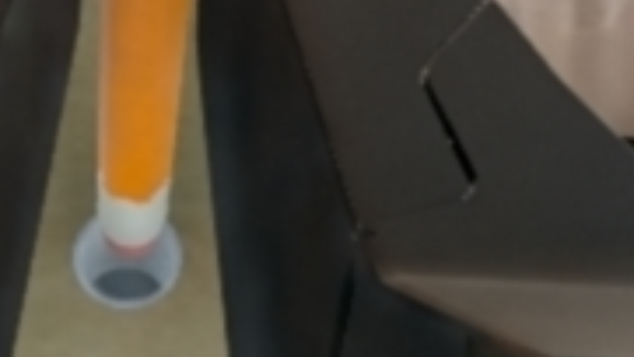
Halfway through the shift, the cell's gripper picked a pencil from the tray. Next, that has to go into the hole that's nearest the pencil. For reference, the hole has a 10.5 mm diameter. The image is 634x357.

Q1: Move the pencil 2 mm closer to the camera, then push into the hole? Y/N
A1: No. Tilt the pencil's back end 4° farther from the camera, pivoting on its leading end. Then make that move, and slide it straight in.
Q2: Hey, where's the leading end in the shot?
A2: x=130, y=231
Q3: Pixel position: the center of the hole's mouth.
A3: x=127, y=256
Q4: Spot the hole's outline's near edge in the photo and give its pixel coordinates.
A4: x=125, y=302
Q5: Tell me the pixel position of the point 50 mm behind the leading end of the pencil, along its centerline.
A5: x=142, y=46
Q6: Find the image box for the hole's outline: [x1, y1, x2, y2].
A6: [79, 211, 175, 302]
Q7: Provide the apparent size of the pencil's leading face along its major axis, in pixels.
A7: 57 px
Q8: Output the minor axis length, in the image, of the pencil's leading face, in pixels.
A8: 55 px
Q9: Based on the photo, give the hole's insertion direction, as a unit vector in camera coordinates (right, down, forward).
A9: [-0.07, 0.54, 0.84]
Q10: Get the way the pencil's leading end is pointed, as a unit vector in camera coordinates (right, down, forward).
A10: [-0.07, 0.47, 0.88]
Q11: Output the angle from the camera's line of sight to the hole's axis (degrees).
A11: 22°
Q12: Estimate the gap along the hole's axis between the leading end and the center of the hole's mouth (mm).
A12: 3 mm
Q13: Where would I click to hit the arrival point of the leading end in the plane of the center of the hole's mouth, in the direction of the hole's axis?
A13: x=130, y=241
